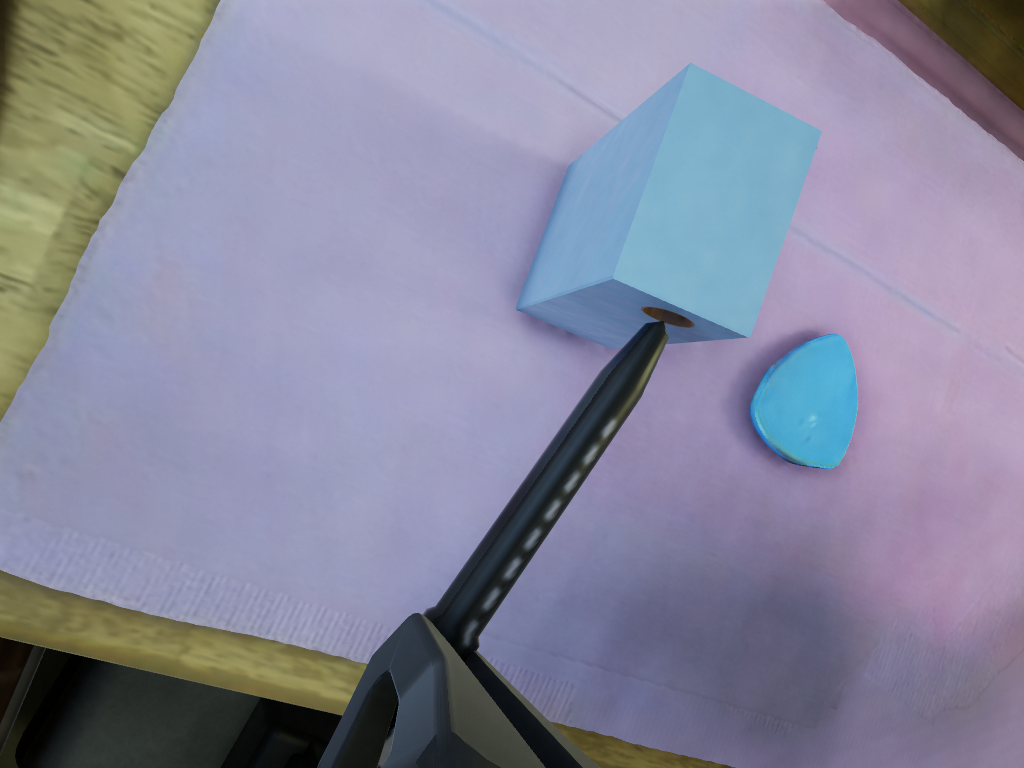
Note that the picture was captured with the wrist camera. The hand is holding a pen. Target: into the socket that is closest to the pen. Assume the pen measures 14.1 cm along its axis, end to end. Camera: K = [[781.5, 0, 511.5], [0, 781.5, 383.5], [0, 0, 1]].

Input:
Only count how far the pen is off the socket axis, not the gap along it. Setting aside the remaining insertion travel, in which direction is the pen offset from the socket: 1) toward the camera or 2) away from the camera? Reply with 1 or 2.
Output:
1
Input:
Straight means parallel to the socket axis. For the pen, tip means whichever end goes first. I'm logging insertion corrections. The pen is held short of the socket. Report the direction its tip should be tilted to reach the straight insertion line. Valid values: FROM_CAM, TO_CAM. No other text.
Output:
TO_CAM
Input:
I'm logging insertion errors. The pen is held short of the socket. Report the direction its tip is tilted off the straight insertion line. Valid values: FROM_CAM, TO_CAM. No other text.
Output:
FROM_CAM
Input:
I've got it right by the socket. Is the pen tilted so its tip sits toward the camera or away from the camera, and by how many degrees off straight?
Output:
Tip away from the camera, 6°
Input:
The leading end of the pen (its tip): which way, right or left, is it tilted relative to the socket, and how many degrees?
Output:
Right, 14°
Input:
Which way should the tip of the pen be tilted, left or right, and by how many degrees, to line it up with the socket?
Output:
Left, 14 degrees
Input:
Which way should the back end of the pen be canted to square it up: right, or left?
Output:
It should be canted right.
